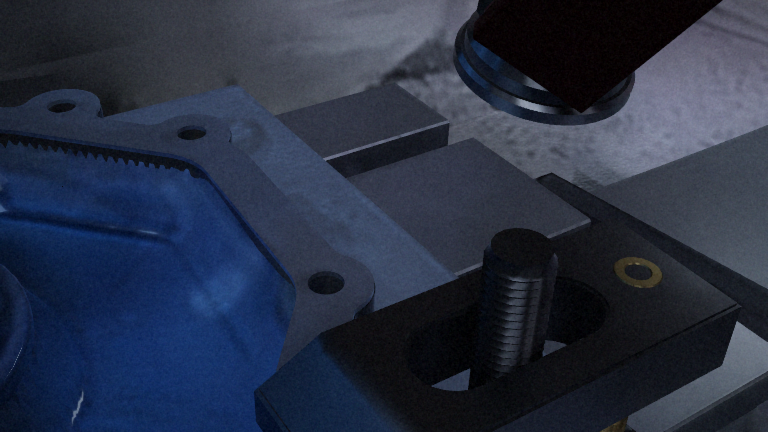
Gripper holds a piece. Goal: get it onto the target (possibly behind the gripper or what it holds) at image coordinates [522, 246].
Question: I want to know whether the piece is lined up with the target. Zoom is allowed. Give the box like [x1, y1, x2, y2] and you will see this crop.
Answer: [388, 0, 768, 380]
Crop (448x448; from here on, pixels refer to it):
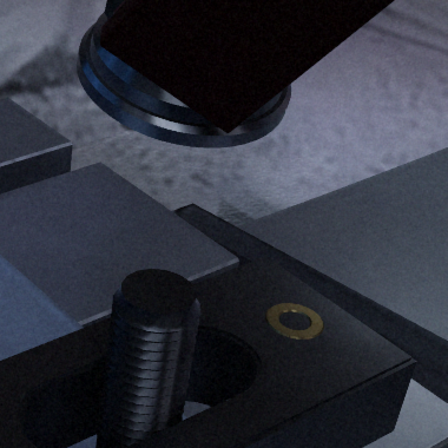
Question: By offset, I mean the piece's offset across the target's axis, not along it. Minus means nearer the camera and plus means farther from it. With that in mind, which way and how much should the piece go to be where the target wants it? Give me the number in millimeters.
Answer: -3.8 mm
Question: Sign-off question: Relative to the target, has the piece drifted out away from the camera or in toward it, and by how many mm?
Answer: Out away from the camera, 3.8 mm
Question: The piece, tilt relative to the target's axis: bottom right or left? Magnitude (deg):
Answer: left, 7°
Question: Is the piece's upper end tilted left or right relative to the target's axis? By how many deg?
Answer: right, 7°
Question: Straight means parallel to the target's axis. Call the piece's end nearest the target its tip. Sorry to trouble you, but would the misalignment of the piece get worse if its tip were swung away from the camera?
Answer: Yes
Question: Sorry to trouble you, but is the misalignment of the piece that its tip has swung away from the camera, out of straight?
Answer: Yes
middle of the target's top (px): (158, 290)
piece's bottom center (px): (181, 79)
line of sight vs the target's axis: 54°
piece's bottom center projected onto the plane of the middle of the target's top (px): (154, 276)
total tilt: 12°
